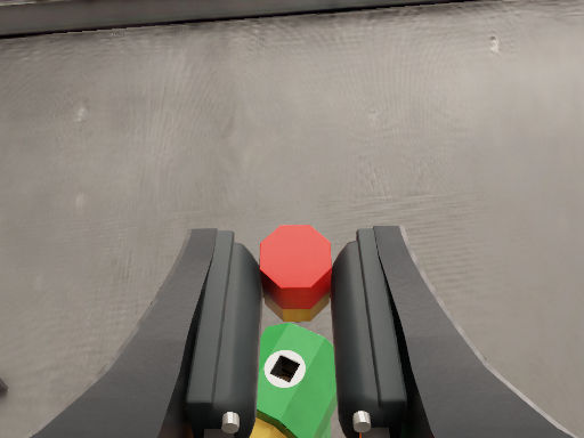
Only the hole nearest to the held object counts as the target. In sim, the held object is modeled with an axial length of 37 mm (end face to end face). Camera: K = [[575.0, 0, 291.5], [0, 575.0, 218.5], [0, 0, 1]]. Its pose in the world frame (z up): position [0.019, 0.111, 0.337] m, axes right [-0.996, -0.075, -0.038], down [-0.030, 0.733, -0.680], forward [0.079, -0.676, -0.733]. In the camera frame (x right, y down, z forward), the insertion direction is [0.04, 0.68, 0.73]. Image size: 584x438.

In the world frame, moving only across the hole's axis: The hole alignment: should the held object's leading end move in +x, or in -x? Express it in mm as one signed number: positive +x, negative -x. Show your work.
Move right ≈ -5.0 mm, along [-0.99, -0.14, 0.00]
Move away from the camera ≈ 0.8 mm, along [0.14, -0.99, 0.00]
x: -5.0 × -0.99 + 0.8 × 0.14 = 5.1 mm
=> 5.1
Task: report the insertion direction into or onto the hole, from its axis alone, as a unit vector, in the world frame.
[0.00, 0.00, -1.00]
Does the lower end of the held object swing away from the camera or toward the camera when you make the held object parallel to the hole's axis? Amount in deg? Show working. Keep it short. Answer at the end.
Lower end at (297, 316)
30 mm back along its center line: (295, 268)
If it were straight, that would be at (294, 247)
The difference has a component of 20.1 px toward the camera
At about 3.29 px/mm, that's 20.1 / 3.29 = 6.1 mm
Its top leans asin(6.1 / 30) = 12° that way, so its lower end points away from the camera
=> toward, 12°
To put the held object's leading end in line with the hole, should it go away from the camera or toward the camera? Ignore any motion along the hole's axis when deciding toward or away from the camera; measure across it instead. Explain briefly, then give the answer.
Lower end at (297, 316), hole at (284, 368)
Gap along the axis ≈ 30.1 mm
Pushed straight in, it lands at (300, 369)
Its miss has a component of 2.4 px toward the camera
Scale that way ≈ 2.87 px/mm
Offset = 2.4 / 2.87 = 0.8 mm
=> away
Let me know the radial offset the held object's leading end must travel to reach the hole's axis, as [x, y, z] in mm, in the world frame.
[5.1, -0.1, 0.0]
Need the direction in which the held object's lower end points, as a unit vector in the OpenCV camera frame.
[0.02, 0.52, 0.86]
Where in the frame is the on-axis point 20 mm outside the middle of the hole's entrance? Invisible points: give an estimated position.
(281, 334)
